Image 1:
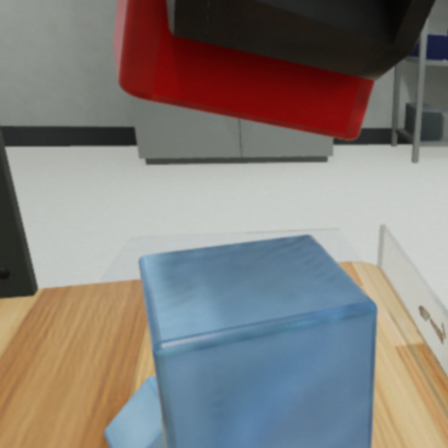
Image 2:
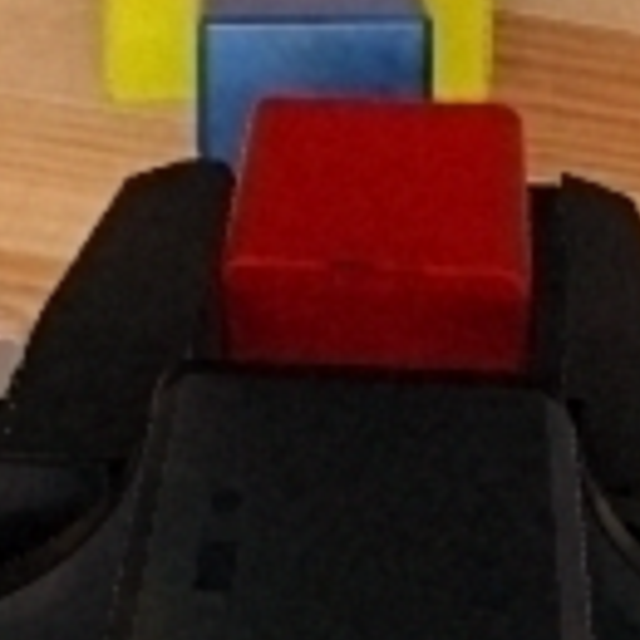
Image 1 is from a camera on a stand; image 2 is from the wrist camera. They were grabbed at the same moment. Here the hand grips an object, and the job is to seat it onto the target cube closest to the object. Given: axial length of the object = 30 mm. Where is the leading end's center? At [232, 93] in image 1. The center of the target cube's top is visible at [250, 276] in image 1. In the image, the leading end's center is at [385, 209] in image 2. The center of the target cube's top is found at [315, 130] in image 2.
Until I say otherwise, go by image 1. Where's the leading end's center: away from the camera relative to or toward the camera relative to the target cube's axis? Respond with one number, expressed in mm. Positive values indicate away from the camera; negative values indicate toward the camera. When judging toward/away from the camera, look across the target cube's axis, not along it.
6.6

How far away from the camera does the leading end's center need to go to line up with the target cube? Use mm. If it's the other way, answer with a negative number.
-6.6

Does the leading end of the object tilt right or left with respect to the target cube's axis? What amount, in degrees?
left, 14°

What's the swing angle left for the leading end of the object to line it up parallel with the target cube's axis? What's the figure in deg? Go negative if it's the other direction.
-14
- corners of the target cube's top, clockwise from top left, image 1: [136, 252], [313, 230], [381, 303], [150, 350]
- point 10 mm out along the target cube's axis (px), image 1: [247, 212]
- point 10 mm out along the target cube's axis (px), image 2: [318, 158]
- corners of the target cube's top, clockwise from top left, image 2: [195, 17], [435, 15], [432, 240], [197, 243]
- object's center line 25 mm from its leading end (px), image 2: [375, 355]
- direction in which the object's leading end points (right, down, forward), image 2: [0.08, -0.38, 0.92]
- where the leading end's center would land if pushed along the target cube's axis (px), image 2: [369, 132]
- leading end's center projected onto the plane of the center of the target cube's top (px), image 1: [243, 258]

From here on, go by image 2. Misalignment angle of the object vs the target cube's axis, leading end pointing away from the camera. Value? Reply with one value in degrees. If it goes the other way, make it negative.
-12

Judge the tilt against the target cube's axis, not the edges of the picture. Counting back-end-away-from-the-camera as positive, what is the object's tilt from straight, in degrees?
12 degrees
